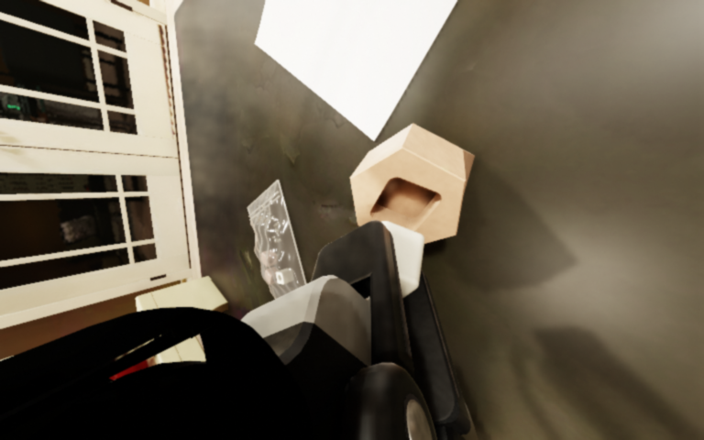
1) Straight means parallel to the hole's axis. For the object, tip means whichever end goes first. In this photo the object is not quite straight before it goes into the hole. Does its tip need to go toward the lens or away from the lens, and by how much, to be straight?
Away from the lens, 4°
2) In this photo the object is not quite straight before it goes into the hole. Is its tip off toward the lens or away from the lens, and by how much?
Toward the lens, 4°
